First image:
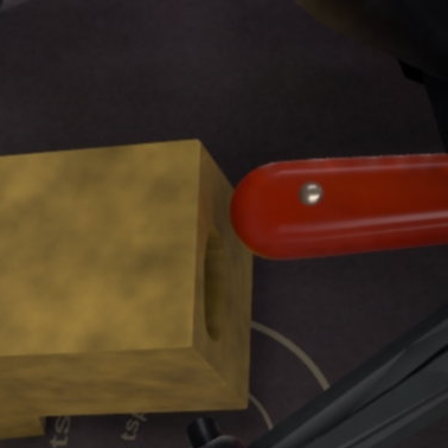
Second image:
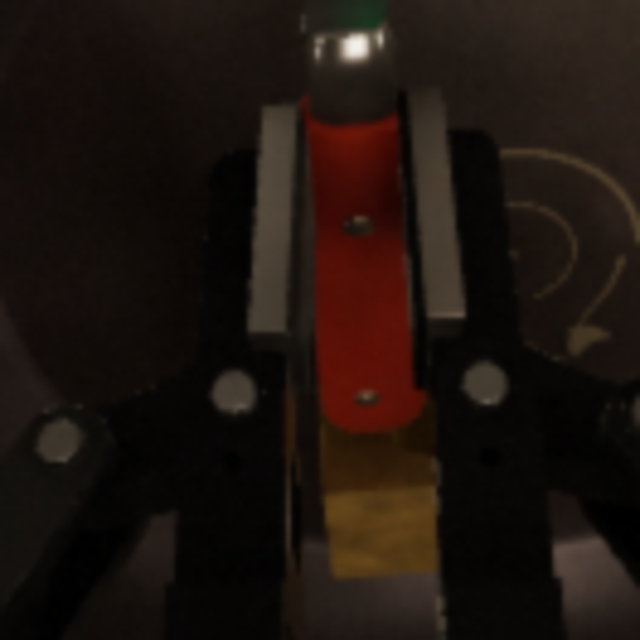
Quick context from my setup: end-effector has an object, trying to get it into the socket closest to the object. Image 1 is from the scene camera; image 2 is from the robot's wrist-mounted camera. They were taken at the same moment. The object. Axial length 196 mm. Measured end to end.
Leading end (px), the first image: (230, 214)
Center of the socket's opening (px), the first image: (213, 283)
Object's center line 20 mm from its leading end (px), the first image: (332, 206)
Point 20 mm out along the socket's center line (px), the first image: (315, 277)
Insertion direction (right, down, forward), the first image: [-0.93, 0.06, 0.37]
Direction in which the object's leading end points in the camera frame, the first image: [-0.94, 0.06, 0.34]
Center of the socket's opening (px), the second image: (448, 423)
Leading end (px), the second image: (374, 419)
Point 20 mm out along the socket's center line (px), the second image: (452, 373)
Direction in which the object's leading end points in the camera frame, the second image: [0.03, 0.63, 0.77]
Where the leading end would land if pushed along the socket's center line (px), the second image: (374, 426)
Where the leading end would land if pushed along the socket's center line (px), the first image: (217, 215)
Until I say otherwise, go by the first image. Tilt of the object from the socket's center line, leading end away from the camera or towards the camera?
Towards
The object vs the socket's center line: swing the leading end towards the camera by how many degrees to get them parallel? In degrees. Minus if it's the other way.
-2.1
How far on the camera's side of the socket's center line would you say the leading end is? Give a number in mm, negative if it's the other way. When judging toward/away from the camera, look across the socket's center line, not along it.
-6
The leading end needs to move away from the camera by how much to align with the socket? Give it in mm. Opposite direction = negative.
-6
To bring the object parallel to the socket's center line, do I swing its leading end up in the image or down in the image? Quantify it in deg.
0.3° up
